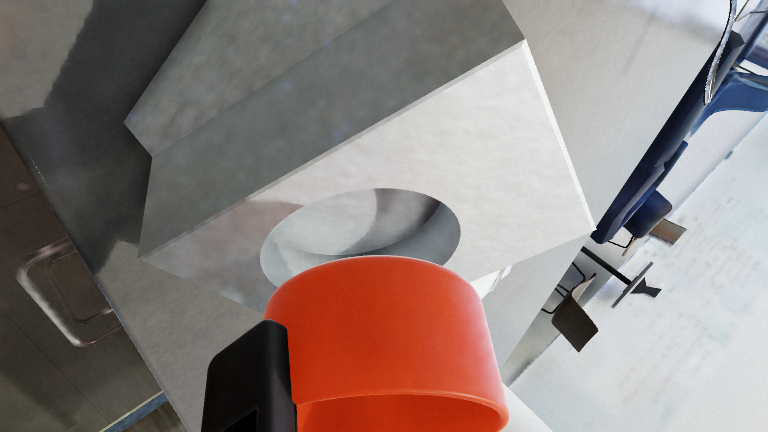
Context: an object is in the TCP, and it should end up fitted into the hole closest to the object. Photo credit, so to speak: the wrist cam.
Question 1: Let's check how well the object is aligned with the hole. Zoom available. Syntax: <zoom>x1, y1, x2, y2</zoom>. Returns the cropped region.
<zoom>180, 32, 580, 432</zoom>
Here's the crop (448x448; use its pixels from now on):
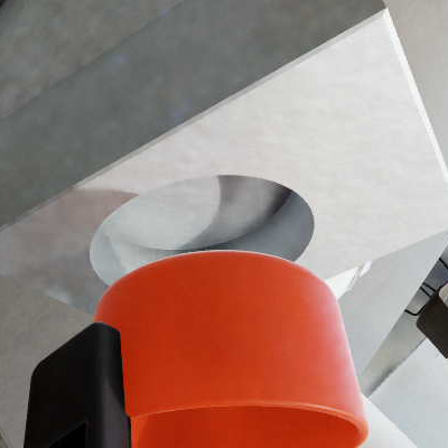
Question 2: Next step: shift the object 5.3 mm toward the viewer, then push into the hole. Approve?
No. That move goes the wrong way. Swing the object's tail end 8° to the right, pivoting on its leading end. Shift the object 5.3 mm away from the viewer. Then push it straight in.
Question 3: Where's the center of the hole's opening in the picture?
x=205, y=248
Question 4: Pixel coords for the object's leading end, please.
x=217, y=306
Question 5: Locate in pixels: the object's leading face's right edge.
x=328, y=298
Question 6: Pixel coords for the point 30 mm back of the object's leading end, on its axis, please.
x=221, y=431
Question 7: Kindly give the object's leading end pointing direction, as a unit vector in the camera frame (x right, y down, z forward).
[-0.05, -0.80, 0.60]
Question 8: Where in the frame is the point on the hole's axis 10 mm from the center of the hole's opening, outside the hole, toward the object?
x=210, y=279
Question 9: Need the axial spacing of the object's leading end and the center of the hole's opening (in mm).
20.7 mm
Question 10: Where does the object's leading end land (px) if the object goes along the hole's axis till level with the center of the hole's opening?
x=204, y=238
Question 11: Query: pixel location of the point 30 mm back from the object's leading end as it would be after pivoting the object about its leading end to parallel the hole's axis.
x=239, y=430
